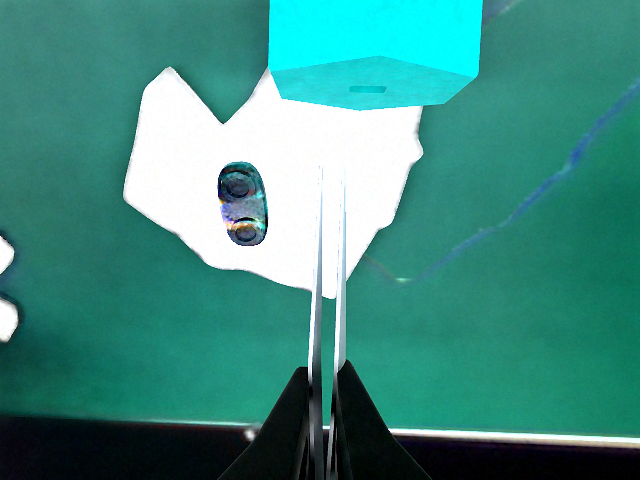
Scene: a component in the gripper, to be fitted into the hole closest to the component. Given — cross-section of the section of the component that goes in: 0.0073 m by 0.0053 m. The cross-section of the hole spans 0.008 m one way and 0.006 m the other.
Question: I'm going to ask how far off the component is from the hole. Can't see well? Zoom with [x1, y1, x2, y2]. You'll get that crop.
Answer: [160, 0, 460, 300]
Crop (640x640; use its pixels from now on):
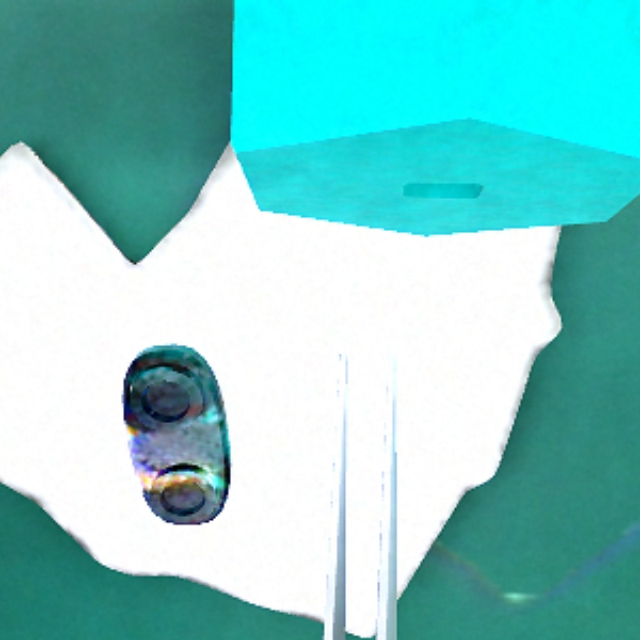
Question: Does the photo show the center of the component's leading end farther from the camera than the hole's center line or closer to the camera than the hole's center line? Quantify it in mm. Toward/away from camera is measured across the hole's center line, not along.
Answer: Farther, 0.3 mm
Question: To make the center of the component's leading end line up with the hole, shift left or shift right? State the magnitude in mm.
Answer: Right, 7.1 mm
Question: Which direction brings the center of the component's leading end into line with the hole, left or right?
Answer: Right
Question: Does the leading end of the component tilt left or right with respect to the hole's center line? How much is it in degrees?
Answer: 0°
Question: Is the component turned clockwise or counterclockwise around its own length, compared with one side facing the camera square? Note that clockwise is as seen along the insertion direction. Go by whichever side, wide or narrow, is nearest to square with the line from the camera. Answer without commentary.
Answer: Counterclockwise
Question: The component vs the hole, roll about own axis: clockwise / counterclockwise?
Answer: Counterclockwise
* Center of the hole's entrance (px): x=442, y=190
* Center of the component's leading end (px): x=367, y=352
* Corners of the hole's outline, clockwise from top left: x=404, y=182, x=485, y=184, x=477, y=199, x=401, y=196
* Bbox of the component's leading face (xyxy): [338, 352, 396, 352]
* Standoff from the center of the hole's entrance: 16.6 mm
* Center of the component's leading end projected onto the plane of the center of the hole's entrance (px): x=373, y=190
